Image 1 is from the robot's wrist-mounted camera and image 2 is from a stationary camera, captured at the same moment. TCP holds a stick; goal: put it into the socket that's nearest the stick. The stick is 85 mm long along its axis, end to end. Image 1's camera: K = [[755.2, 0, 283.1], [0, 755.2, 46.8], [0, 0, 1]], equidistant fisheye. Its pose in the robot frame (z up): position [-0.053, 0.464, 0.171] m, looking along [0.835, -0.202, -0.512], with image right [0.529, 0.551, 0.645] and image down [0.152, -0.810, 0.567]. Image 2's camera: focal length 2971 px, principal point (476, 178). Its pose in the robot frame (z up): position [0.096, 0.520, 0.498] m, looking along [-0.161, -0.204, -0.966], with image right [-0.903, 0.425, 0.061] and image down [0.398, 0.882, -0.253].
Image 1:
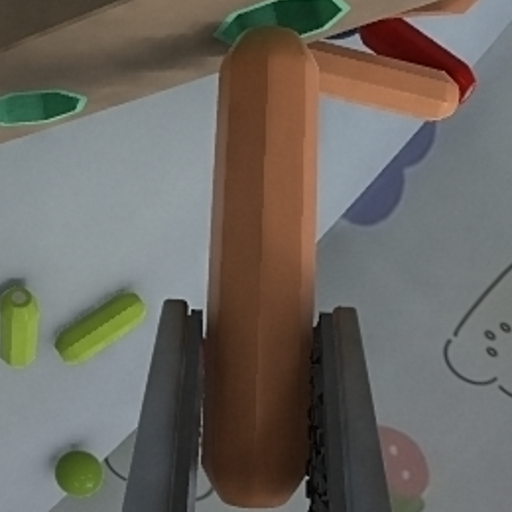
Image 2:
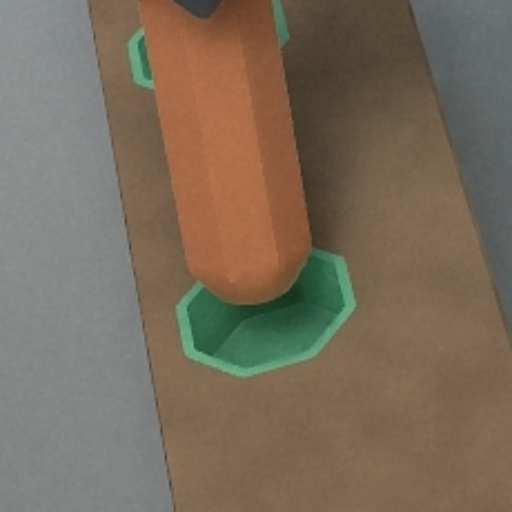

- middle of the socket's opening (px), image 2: (265, 306)
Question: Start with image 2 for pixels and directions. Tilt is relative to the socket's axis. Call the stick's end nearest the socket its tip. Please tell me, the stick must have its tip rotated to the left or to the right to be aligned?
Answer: To the right.
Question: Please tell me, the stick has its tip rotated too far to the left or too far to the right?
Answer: Too far to the left.
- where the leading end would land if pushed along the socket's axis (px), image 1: (268, 27)
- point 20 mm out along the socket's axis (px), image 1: (305, 124)
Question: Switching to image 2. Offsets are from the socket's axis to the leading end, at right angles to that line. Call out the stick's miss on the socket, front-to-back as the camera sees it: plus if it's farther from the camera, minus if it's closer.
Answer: +3 mm
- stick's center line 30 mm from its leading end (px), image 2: (221, 95)
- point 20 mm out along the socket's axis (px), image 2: (229, 203)
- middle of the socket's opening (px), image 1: (282, 21)
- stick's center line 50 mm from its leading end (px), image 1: (260, 308)
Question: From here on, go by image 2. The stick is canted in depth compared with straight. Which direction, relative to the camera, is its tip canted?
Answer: Toward the camera
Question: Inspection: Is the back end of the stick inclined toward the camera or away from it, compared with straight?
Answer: The back end is inclined 12° away from the camera.
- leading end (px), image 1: (270, 35)
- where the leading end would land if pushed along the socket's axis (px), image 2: (257, 292)
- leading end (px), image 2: (254, 284)
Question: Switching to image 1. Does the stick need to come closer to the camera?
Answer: Yes.
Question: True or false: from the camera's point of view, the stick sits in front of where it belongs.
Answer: False
